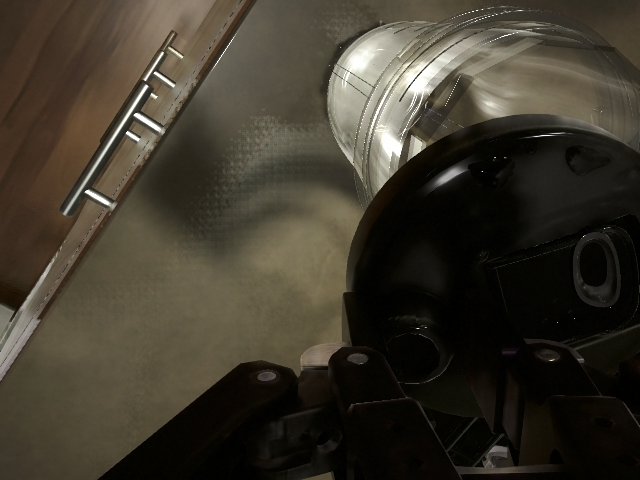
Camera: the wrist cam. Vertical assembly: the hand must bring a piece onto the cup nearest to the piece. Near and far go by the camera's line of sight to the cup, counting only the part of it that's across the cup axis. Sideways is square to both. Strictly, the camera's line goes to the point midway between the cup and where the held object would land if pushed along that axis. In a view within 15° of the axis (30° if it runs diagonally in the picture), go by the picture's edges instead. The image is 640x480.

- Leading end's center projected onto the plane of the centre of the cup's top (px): x=485, y=251
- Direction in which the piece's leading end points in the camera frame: [-0.07, -0.46, 0.88]
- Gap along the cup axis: 14 mm
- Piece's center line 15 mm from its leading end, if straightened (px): x=529, y=293
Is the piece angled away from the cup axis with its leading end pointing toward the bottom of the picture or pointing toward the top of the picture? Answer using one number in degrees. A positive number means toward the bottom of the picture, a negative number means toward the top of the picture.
-7.5
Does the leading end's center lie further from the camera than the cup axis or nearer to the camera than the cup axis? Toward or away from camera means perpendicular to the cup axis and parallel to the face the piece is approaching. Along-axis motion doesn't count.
Nearer
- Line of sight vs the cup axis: 35.0 degrees
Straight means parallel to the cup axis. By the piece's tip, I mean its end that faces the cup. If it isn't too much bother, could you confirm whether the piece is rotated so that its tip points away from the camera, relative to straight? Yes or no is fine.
Yes
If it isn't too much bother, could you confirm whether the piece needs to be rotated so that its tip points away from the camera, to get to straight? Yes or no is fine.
No
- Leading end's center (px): x=505, y=270
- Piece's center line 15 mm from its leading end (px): x=523, y=297
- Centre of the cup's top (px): x=545, y=186
